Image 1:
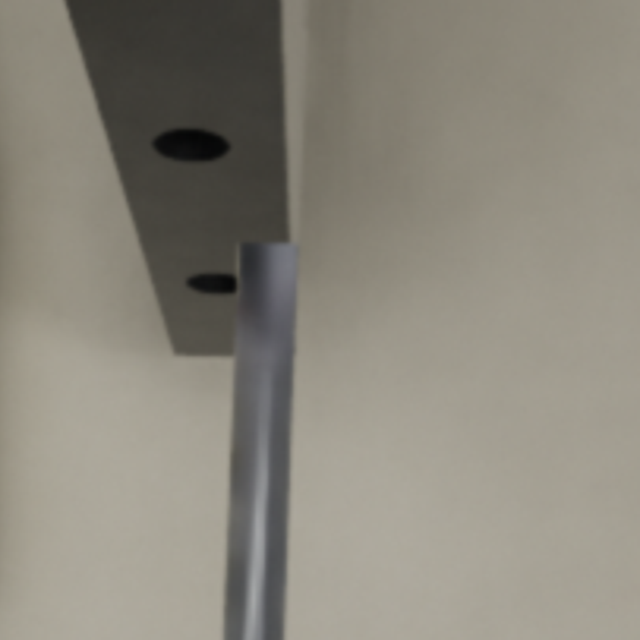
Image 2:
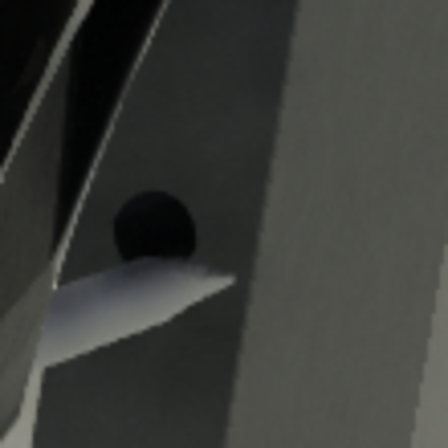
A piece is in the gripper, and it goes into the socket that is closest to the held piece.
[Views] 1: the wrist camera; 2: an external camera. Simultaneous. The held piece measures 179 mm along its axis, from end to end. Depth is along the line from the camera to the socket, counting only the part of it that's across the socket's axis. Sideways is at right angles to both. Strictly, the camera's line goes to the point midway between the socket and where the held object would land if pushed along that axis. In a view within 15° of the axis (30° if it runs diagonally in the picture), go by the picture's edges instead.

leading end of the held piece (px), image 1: (268, 245)
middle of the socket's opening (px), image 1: (191, 145)
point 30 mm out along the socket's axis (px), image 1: (174, 489)
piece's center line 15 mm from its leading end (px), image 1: (262, 417)
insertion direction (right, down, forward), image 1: [0.05, -0.99, 0.14]
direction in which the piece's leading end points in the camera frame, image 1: [0.04, -0.99, 0.16]
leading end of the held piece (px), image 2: (202, 270)
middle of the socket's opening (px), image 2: (154, 233)
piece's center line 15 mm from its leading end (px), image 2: (137, 295)
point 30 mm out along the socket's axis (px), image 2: (18, 289)
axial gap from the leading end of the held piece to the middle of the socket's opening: 8.8 mm
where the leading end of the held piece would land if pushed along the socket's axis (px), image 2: (239, 254)
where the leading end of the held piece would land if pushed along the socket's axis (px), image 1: (272, 147)
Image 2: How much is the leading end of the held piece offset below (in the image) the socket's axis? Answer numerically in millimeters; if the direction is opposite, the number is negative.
4.0
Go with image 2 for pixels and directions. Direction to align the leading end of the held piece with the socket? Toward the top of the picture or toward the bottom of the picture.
up
